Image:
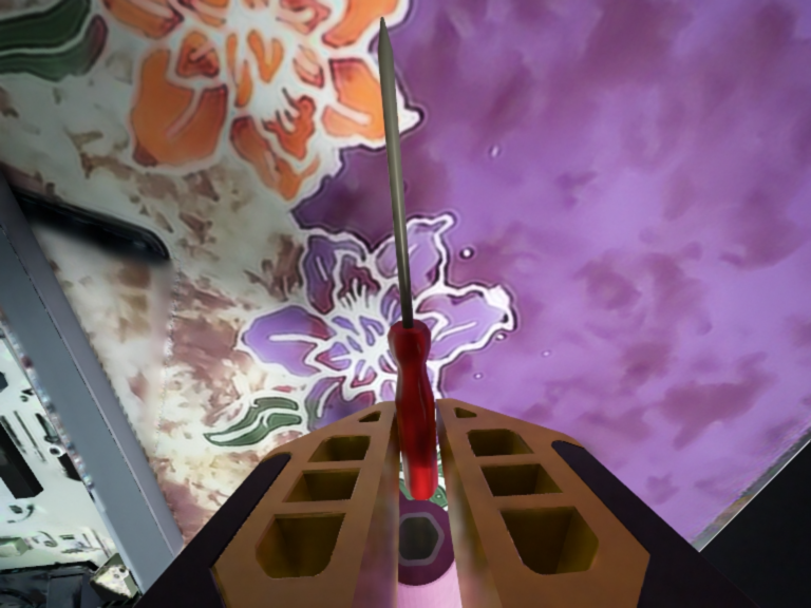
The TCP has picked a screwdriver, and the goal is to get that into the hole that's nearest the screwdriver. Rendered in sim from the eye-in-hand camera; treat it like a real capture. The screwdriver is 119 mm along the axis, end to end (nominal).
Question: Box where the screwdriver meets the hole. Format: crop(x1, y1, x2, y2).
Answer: crop(310, 370, 520, 580)
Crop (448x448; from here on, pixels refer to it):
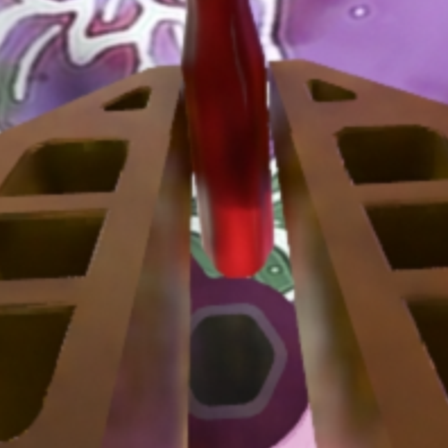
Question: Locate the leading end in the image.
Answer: [239, 256]
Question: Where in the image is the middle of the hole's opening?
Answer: [226, 357]
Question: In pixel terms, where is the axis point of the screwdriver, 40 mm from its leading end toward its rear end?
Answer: [220, 33]
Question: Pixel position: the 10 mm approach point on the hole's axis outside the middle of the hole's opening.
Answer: [221, 309]
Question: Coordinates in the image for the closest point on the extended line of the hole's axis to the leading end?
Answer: [216, 267]
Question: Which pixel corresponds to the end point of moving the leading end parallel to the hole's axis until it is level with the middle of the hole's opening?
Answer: [248, 345]
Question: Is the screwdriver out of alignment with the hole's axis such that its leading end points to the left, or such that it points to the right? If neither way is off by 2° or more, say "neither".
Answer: neither
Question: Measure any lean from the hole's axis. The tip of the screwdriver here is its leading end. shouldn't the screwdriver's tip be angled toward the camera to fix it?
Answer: yes
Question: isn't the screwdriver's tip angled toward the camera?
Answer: no
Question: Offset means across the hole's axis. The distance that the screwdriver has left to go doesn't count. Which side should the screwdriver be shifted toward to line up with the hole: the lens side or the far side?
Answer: the lens side
